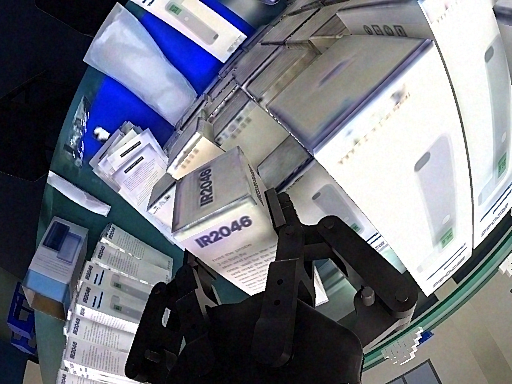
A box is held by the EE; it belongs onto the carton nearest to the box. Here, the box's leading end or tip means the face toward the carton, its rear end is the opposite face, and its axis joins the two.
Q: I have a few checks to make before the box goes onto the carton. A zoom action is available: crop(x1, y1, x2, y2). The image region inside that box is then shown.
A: crop(80, 50, 390, 360)
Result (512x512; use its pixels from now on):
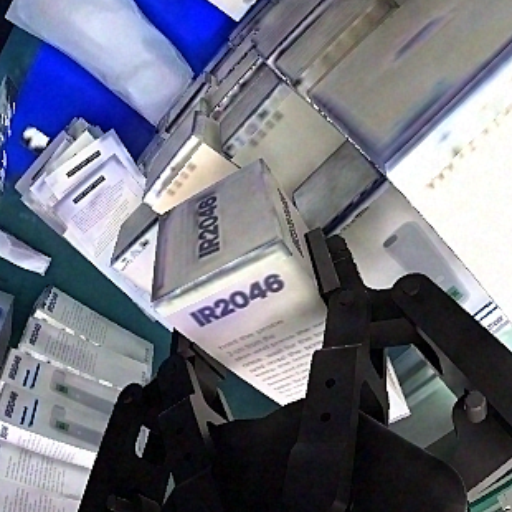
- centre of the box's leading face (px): [302, 304]
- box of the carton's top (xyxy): [139, 134, 397, 325]
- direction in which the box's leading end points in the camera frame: [-0.18, -0.64, 0.75]
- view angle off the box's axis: 51.4 deg
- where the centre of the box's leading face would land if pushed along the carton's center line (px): [286, 252]
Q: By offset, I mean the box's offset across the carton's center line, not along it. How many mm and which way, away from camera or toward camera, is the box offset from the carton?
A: 2.5 mm away from the camera.
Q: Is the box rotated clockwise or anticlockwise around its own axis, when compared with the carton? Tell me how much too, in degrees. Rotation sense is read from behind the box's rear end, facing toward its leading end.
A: 19.3 deg clockwise
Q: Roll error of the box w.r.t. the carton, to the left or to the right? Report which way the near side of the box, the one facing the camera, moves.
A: right
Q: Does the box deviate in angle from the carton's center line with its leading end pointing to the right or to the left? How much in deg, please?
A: 1.5 deg right
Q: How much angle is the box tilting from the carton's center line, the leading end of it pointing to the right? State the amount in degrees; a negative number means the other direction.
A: +1.5
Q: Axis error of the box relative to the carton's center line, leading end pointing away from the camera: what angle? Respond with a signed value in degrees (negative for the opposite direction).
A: -6.0
